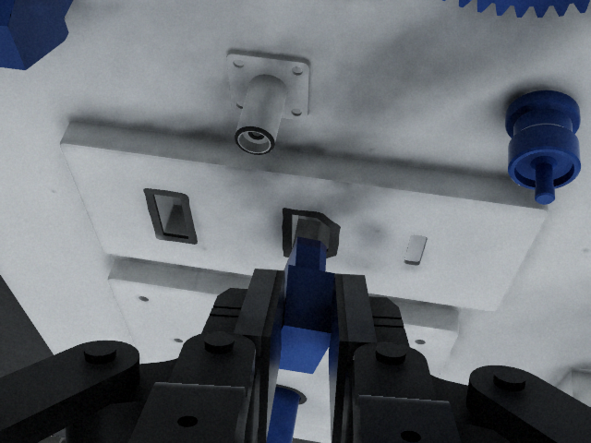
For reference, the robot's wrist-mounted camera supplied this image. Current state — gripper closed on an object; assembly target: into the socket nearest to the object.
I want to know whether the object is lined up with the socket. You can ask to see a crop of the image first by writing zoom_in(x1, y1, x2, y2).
zoom_in(190, 180, 400, 390)
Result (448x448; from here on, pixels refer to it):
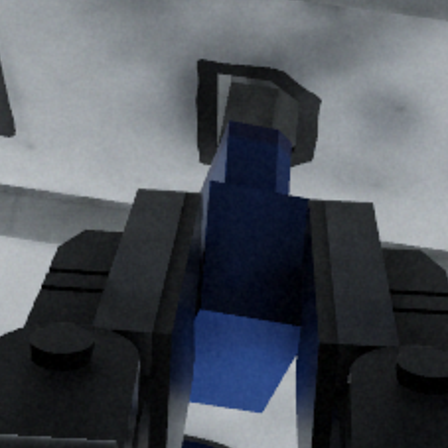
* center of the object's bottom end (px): (245, 165)
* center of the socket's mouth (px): (256, 122)
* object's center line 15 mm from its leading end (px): (238, 273)
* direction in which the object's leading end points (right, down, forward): [0.06, -0.79, 0.62]
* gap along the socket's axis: 6.6 mm
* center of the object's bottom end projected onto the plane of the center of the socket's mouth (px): (253, 120)
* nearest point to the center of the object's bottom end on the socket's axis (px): (247, 167)

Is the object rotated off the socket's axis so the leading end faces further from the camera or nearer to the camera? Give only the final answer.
further

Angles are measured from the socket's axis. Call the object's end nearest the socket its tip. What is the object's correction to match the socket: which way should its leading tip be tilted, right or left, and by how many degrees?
Right, 6 degrees

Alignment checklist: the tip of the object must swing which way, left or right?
right

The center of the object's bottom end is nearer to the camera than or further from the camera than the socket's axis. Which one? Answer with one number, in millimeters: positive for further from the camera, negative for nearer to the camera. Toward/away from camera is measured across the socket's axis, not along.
-0.3

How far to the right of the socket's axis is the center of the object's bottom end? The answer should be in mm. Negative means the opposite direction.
-0.3
